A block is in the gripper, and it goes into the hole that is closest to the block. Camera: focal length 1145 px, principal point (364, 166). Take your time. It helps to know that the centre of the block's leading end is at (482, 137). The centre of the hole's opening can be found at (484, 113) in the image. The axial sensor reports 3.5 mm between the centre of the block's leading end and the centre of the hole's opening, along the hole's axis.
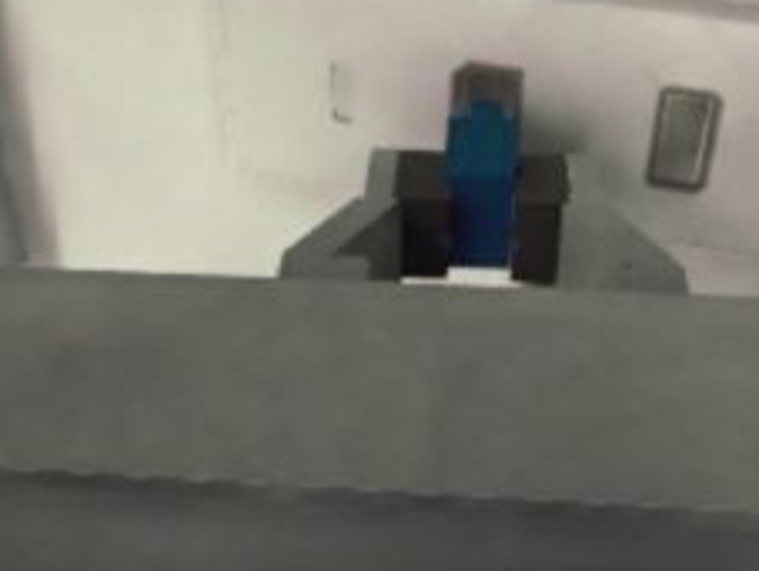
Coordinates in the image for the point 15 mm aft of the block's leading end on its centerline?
(480, 184)

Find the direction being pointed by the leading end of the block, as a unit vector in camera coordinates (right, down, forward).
[0.10, -0.59, 0.80]

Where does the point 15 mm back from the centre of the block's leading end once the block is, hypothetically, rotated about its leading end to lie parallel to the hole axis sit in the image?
(466, 183)

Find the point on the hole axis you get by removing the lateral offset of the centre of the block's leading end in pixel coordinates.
(480, 123)

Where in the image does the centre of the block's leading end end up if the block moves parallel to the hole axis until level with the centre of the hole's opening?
(485, 128)

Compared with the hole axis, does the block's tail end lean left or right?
right

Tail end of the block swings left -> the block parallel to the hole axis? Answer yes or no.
yes

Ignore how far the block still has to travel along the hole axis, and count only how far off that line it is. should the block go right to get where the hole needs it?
no

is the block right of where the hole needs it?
yes

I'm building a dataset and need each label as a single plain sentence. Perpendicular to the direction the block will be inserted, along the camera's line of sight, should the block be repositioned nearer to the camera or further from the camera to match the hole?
It should be repositioned nearer to the camera.

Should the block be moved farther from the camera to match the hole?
No
